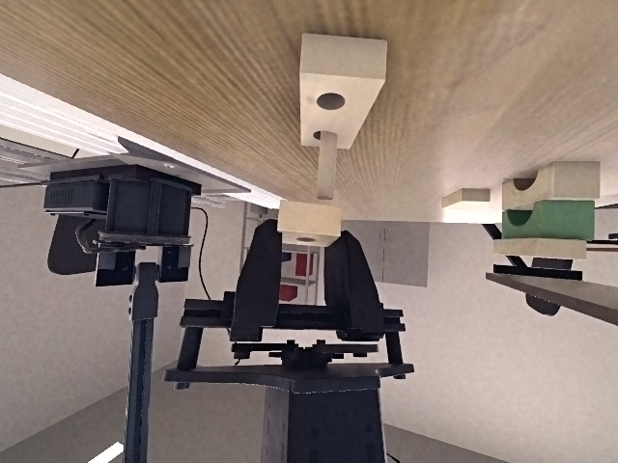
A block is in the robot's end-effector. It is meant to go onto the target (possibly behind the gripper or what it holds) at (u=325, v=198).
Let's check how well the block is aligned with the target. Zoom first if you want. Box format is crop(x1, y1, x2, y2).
crop(260, 160, 360, 260)
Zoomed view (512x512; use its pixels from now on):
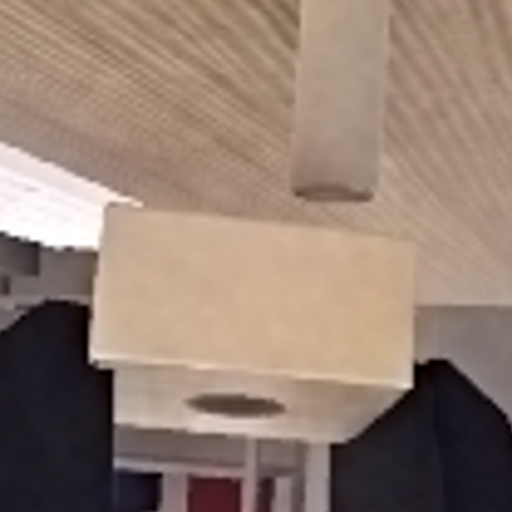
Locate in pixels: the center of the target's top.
[333, 196]
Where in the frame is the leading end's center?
[243, 266]
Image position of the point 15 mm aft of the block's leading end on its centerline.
[234, 406]
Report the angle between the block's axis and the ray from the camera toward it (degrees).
71°
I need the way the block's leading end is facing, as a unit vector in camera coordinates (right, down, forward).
[0.06, -0.97, 0.25]
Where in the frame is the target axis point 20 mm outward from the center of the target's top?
[322, 390]
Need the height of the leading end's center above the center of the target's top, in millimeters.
8 mm
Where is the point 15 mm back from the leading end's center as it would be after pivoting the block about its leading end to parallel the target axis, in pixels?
[234, 410]
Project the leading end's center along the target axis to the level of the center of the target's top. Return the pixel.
[248, 195]
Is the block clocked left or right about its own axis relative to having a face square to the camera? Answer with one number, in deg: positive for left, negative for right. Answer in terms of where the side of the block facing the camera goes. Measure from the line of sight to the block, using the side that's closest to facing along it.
-6
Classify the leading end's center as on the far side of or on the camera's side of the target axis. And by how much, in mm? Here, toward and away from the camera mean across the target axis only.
Can't tell exactly from this view: somewhere between 7 mm to the camera's side and 5 mm to the far side. A closer look or another angle would help.
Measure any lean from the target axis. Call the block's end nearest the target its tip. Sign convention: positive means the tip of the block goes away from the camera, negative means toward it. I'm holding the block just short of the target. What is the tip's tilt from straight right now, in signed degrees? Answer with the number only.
12
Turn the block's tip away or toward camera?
toward
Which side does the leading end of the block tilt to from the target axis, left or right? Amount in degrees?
0°
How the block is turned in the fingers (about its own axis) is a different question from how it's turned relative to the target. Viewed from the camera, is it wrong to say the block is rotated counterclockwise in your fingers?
No
